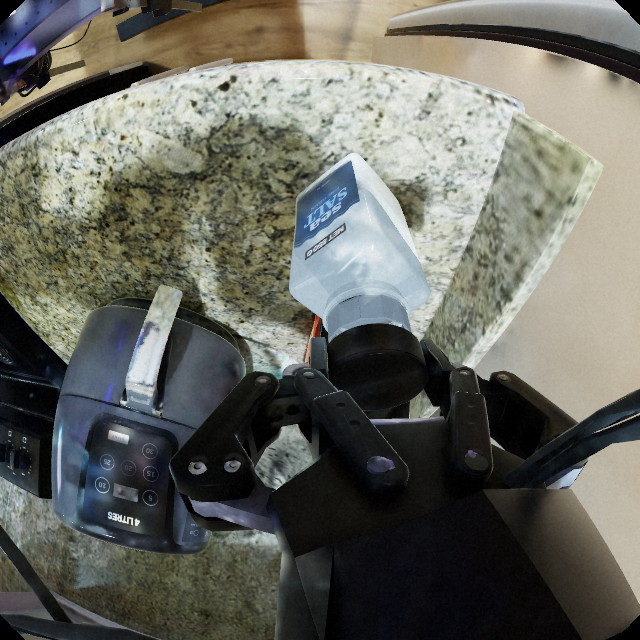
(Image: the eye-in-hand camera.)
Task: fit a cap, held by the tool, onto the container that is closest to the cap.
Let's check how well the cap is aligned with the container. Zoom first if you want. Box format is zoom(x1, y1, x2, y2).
zoom(300, 240, 470, 410)
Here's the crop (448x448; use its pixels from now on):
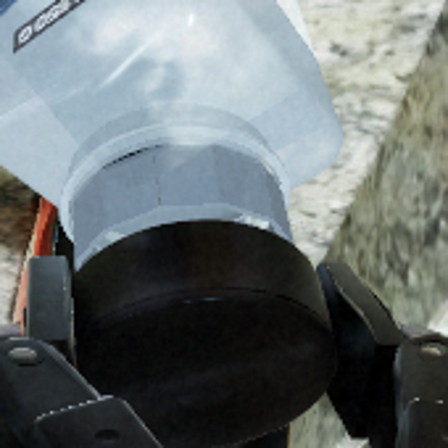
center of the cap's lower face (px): (192, 309)
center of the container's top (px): (185, 272)
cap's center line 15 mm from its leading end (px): (199, 370)
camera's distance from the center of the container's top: 17.5 cm
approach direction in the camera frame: [-0.01, -0.79, 0.61]
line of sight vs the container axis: 58°
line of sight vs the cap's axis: 53°
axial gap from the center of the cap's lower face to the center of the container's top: 11.9 mm
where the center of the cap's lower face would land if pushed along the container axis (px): (186, 262)
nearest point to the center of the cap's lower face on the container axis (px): (191, 319)
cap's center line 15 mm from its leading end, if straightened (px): (200, 374)
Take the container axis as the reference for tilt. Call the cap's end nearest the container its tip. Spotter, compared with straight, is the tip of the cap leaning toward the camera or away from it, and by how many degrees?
Away from the camera, 7°
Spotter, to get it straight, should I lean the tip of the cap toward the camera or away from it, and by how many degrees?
Toward the camera, 7°
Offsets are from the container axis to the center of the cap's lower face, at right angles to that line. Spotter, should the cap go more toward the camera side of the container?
No
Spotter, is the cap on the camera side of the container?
Yes
